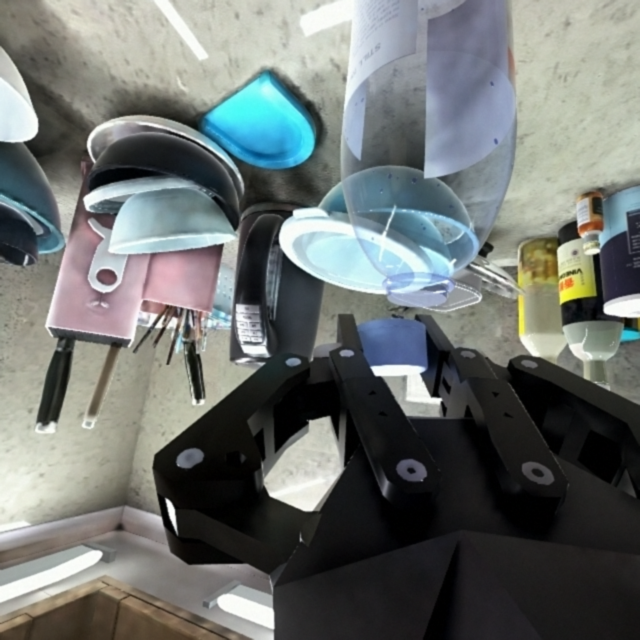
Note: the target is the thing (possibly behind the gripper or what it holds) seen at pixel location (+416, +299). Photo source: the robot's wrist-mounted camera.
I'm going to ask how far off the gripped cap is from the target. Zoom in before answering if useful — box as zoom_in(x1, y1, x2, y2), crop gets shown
zoom_in(320, 250, 500, 430)
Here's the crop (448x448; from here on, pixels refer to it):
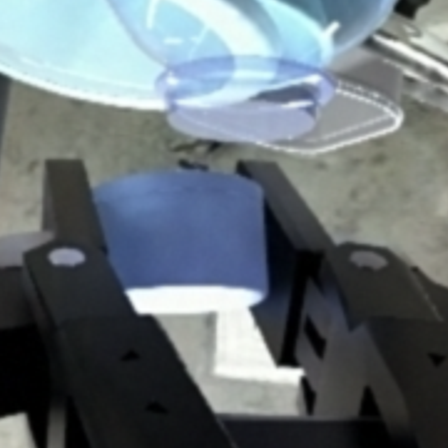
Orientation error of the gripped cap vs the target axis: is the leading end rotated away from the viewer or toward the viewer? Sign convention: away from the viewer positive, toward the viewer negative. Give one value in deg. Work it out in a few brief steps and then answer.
If it were straight, the gripped cap would be seen about 77° from end-on
It's seen about 75° from end-on
Its back end leans 77 - 75 = 2° toward the viewer, so its leading end points away from the viewer
Final answer: 2
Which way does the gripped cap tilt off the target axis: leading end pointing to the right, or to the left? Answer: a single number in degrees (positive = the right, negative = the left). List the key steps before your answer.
Leading end at [172, 195]
10 mm back along its center line: [175, 251]
If it were straight, that would be at [169, 252]
The difference has a component of 6.4 px to the right
At about 5.94 px/mm, that's 6.4 / 5.94 = 1.1 mm
Its back end leans asin(1.1 / 10) = 6° that way, so its leading end points to the left
Final answer: -6
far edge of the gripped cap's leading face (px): [174, 216]
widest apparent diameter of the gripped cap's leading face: 176 px
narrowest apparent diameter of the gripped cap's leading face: 47 px
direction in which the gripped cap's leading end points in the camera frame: [0.00, -0.96, 0.29]
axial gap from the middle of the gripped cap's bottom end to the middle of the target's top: 13.6 mm
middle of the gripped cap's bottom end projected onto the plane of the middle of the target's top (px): [176, 120]
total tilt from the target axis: 7 deg
